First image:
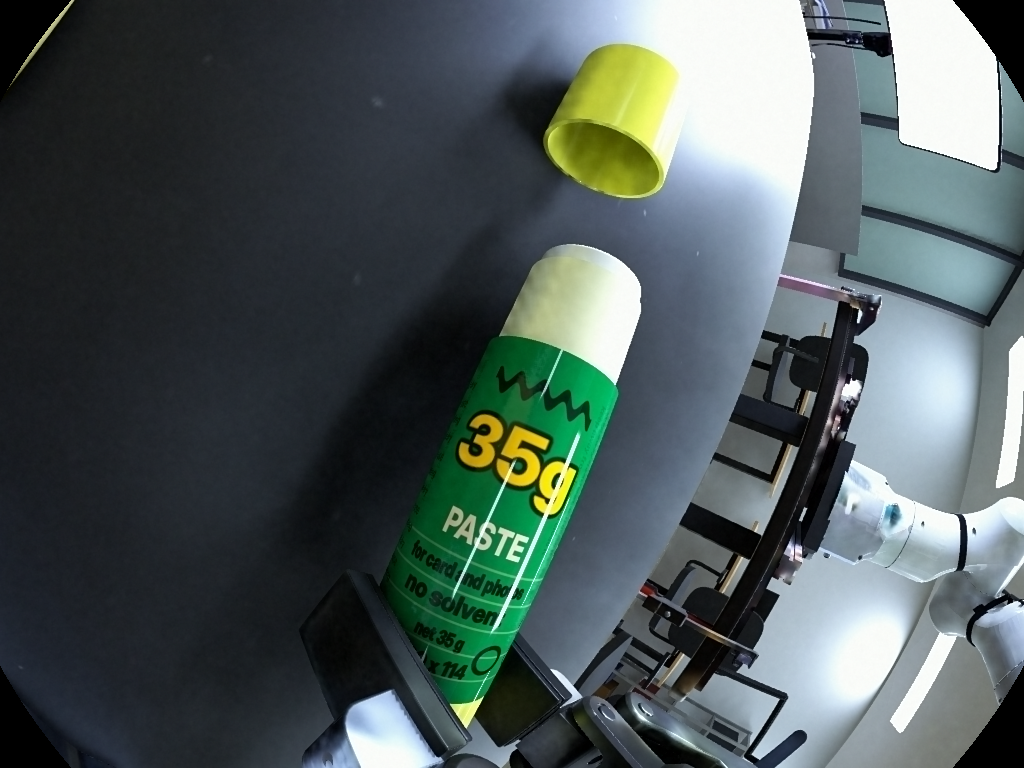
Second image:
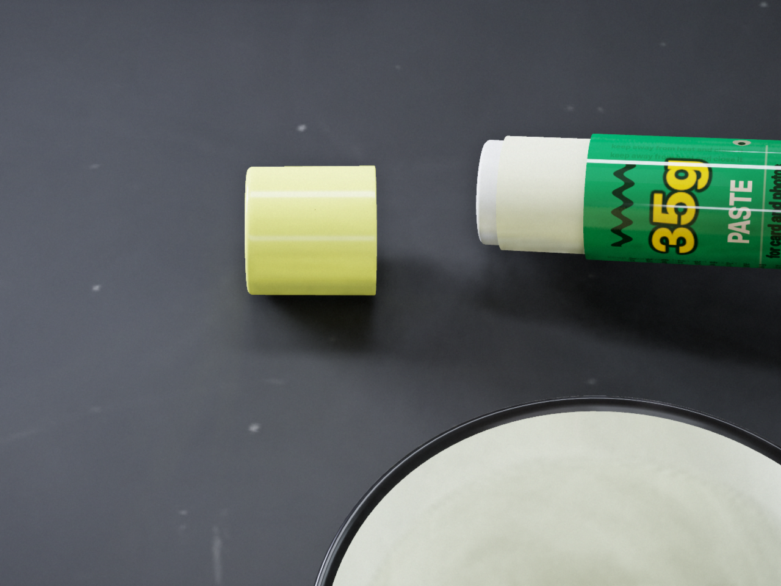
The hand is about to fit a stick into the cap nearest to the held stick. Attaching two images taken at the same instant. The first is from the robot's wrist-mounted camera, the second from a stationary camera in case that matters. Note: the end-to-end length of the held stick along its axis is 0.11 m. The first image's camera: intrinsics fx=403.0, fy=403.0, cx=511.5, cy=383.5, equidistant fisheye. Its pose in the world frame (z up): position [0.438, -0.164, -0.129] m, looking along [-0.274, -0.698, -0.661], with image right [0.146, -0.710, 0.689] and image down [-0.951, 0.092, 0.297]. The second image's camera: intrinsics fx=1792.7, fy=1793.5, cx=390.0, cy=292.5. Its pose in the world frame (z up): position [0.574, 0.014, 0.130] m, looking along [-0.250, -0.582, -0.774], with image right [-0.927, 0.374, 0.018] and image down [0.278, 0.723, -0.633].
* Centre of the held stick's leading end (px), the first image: (591, 277)
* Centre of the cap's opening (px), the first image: (602, 161)
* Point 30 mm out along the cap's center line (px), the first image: (556, 269)
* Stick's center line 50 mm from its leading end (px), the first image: (505, 480)
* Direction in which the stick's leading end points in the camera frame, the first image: [0.40, -0.89, 0.23]
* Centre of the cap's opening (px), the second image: (375, 230)
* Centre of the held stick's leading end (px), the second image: (484, 192)
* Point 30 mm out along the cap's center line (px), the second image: (503, 230)
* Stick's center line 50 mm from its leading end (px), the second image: (697, 201)
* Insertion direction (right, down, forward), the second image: [-1.00, 0.00, -0.03]
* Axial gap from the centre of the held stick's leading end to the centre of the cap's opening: 26.1 mm
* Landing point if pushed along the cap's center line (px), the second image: (374, 192)
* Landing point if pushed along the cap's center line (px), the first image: (626, 189)

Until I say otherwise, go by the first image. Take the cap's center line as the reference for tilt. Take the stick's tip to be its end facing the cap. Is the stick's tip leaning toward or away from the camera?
It's leaning away from the camera.

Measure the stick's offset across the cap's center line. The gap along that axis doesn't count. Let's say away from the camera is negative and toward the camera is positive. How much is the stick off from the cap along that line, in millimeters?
-8.0 mm

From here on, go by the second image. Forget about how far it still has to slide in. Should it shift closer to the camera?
Yes

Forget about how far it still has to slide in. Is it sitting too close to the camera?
No
